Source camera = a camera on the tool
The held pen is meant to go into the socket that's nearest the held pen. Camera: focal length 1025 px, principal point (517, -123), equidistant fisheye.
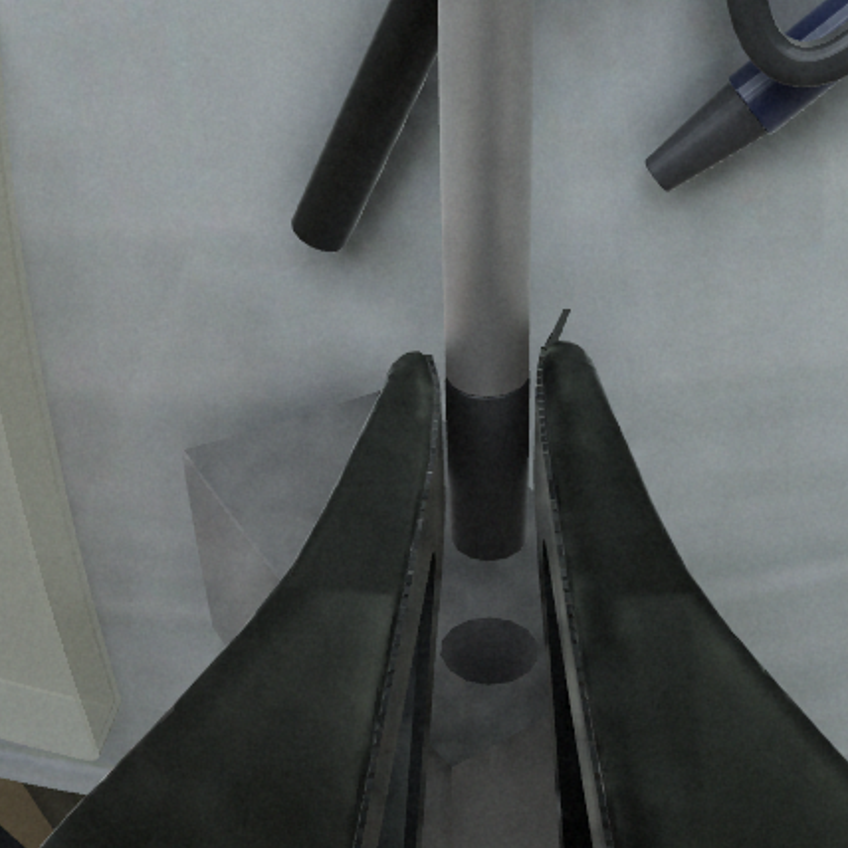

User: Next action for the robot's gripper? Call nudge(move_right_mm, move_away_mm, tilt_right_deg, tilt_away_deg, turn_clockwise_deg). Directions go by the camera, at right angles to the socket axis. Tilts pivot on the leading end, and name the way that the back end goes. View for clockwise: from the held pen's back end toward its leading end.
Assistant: nudge(0.2, -3.9, 1, 3, 0)
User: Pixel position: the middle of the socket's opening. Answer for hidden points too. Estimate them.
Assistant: (489, 650)
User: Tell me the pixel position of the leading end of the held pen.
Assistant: (489, 535)
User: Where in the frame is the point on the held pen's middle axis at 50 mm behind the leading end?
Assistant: (486, 135)
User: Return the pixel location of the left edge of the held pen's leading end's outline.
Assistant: (450, 535)
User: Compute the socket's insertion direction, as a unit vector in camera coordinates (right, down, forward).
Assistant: [-0.02, 1.00, 0.09]
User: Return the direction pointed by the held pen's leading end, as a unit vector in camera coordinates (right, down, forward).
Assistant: [-0.01, 0.99, 0.15]
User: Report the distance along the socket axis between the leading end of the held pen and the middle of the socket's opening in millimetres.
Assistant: 16 mm
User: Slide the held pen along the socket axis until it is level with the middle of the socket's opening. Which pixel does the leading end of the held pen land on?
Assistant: (488, 627)
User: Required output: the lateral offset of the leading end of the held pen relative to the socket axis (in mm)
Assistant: 4 mm
